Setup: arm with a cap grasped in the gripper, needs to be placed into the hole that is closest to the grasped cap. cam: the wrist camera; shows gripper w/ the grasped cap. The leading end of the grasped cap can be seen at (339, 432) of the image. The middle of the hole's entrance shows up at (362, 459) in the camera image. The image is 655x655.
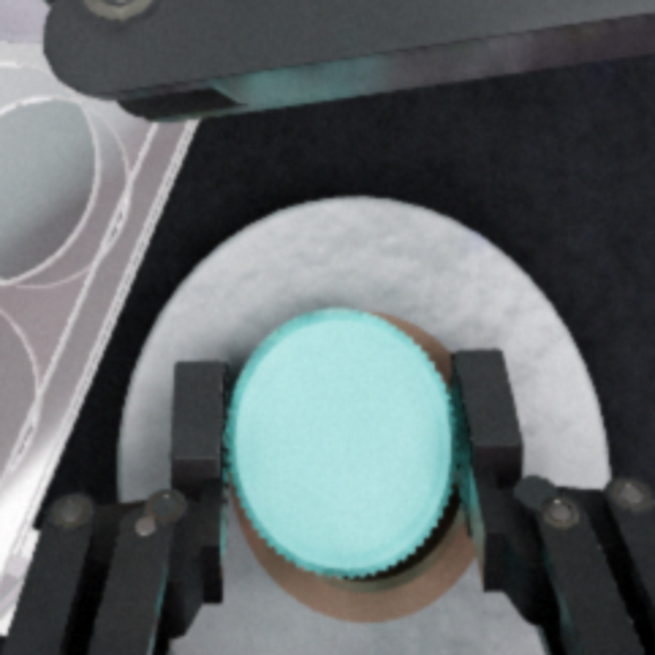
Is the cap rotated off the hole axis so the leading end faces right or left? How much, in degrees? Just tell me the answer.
Left, 1°
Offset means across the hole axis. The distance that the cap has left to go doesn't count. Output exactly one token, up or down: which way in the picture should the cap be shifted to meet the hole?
down
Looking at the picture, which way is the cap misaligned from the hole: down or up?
Up
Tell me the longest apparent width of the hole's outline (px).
257 px
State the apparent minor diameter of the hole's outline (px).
220 px
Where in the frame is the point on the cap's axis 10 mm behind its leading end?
(341, 437)
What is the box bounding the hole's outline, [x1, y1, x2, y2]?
[252, 336, 473, 592]
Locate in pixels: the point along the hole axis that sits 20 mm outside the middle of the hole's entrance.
(368, 476)
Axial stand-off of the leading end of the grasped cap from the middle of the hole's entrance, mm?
Unclear from nearly end-on: probably 0 to 20 mm. A look from the side would help.
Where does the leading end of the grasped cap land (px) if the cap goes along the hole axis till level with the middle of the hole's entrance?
(338, 427)
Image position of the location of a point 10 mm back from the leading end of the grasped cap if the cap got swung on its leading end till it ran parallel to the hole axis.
(341, 439)
